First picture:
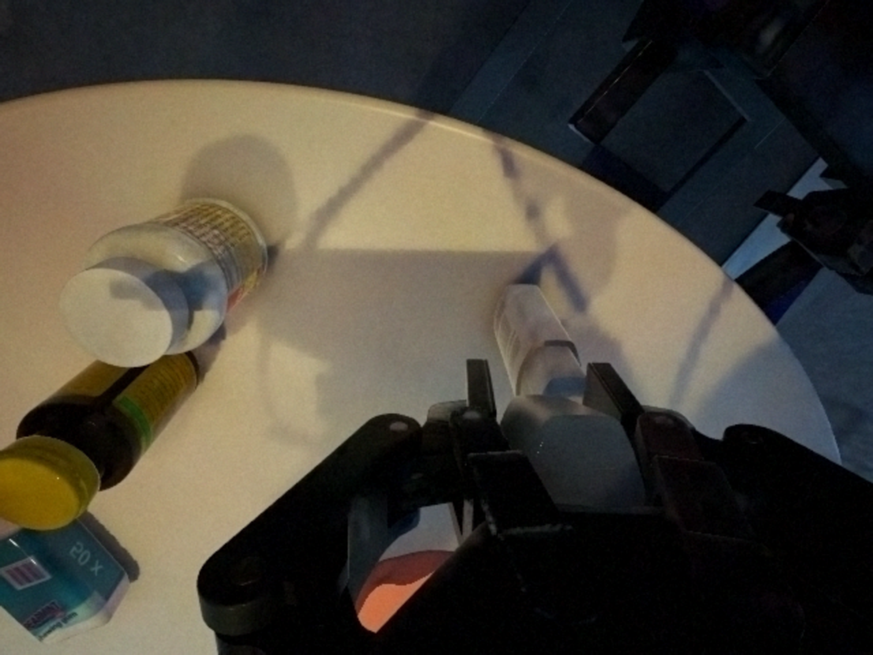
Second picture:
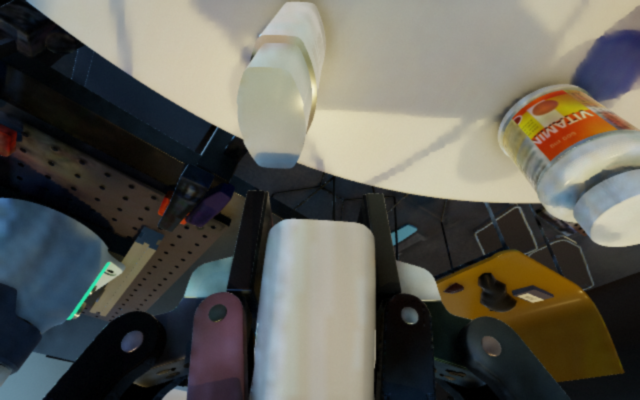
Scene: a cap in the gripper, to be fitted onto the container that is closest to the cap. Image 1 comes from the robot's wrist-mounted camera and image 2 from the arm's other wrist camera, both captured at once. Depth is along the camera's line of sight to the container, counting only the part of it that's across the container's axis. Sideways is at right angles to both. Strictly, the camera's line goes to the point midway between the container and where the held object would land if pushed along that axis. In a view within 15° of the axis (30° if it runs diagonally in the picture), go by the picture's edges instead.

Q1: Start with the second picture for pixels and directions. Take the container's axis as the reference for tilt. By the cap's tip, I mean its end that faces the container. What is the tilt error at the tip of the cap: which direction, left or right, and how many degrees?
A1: Left, 5°
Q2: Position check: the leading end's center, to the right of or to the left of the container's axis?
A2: right
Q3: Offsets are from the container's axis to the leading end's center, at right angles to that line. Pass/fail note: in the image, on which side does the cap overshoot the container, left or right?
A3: Right
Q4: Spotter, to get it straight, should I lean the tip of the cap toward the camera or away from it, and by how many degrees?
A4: Away from the camera, 27°
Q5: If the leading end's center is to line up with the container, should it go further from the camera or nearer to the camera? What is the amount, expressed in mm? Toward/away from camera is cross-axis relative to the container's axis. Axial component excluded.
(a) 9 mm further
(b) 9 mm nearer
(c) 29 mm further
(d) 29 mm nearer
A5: b
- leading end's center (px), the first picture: (538, 469)
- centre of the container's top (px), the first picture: (563, 421)
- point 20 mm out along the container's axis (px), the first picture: (577, 454)
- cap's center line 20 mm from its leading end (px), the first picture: (555, 488)
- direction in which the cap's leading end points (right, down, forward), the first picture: [-0.02, 0.04, 1.00]
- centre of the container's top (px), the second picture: (272, 124)
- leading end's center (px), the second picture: (320, 241)
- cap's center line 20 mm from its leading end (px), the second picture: (316, 317)
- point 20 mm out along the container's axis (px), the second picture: (261, 156)
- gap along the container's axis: 42 mm
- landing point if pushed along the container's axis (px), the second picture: (326, 156)
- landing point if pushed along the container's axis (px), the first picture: (515, 394)
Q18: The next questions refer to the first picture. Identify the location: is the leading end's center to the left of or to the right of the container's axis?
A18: left
